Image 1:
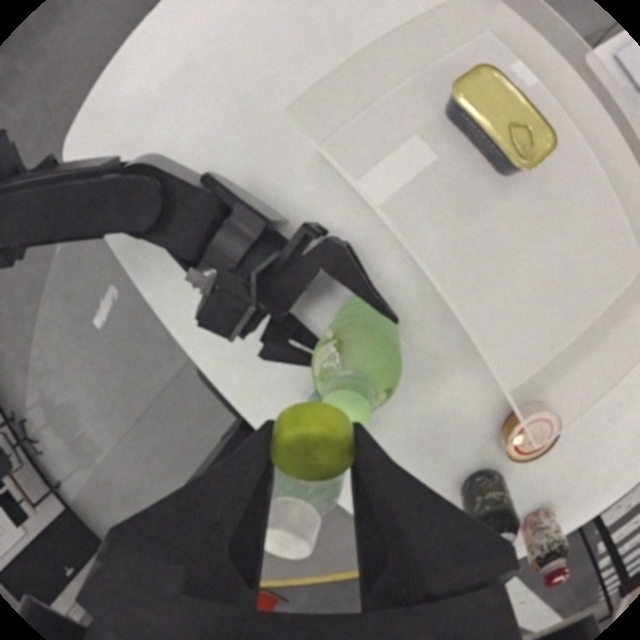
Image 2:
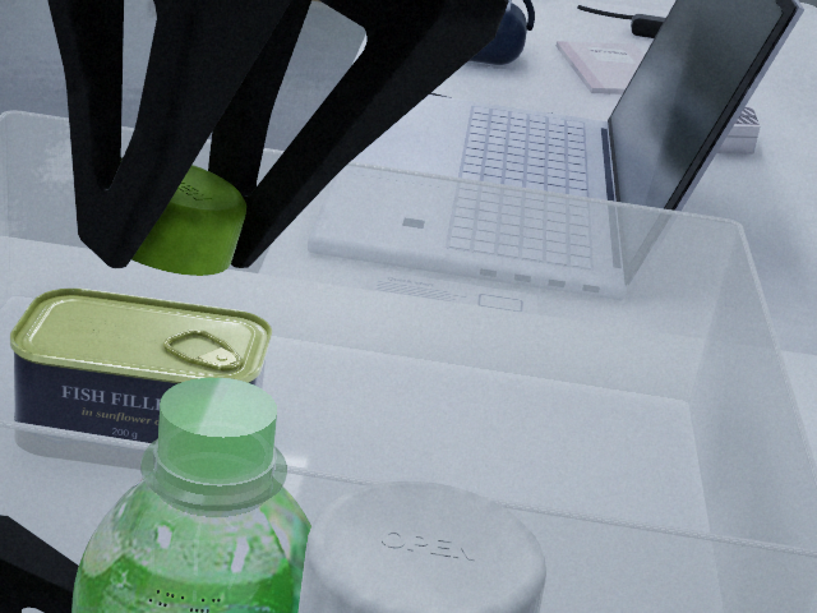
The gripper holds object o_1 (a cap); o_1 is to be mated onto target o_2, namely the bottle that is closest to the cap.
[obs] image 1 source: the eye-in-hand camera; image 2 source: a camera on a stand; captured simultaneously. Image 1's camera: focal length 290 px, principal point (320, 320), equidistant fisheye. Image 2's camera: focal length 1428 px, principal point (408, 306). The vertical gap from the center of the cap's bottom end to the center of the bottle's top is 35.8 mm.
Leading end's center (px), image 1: (313, 432)
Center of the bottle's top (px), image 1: (345, 411)
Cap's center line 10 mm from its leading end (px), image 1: (312, 451)
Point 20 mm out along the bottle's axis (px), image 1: (339, 436)
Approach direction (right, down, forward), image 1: [0.21, -0.27, 0.94]
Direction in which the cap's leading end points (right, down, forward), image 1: [0.02, -0.38, 0.92]
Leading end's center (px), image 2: (162, 241)
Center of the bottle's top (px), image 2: (219, 405)
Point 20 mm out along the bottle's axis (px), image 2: (225, 324)
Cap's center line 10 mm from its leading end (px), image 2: (175, 198)
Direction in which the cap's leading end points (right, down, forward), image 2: [-0.33, 0.87, 0.36]
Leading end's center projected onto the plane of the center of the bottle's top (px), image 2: (154, 389)
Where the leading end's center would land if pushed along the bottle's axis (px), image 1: (330, 387)
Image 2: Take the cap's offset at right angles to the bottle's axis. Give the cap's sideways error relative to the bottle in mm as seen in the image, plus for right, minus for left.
-14.4 mm
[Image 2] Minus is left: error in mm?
-14.4 mm
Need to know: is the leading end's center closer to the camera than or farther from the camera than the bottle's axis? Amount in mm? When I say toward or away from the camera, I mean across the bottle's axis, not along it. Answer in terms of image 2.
Farther, 5.8 mm
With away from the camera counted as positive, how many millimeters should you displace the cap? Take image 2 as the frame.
-5.8 mm
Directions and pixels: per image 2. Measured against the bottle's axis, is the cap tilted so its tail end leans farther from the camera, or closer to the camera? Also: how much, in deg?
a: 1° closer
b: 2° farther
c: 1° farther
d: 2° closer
b
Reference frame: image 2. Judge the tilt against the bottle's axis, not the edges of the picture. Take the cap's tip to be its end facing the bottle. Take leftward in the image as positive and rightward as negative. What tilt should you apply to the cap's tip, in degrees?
-13°
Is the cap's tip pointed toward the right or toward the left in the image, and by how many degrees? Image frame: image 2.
Toward the left, 13°
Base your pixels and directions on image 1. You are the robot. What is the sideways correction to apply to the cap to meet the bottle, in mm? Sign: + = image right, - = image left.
+10.7 mm
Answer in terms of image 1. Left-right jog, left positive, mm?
-10.7 mm
